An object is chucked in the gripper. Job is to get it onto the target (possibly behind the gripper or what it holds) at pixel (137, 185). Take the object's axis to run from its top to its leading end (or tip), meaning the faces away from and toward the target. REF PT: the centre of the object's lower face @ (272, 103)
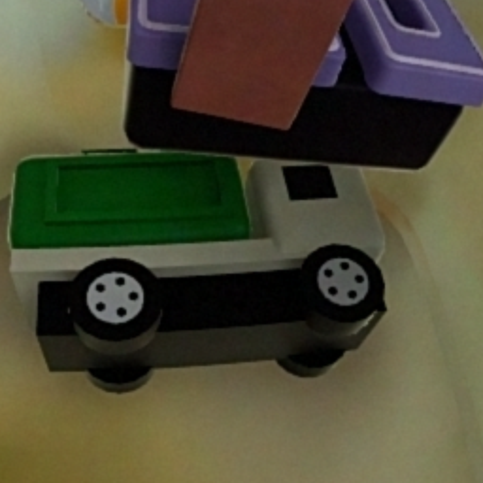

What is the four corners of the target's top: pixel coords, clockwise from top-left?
(46, 157), (223, 150), (235, 214), (42, 222)
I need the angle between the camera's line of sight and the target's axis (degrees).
38.0°
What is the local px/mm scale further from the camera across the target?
3.3
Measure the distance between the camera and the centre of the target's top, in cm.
14.5 cm
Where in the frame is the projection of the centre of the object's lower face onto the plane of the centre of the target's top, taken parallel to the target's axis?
(255, 180)
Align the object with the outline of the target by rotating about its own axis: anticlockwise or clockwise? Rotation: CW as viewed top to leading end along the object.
Anticlockwise
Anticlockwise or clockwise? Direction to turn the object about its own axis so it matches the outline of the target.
Anticlockwise
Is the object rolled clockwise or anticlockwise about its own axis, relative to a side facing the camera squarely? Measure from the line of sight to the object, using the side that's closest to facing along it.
Anticlockwise
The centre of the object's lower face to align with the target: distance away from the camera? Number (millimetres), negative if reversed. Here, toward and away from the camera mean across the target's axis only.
-6.2
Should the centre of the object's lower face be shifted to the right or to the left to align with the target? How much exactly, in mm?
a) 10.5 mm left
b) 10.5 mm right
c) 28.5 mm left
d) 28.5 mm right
c
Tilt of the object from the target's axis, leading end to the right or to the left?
Left
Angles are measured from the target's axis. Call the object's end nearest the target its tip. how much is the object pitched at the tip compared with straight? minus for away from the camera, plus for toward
+2.4°
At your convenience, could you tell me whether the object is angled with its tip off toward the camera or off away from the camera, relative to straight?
Toward
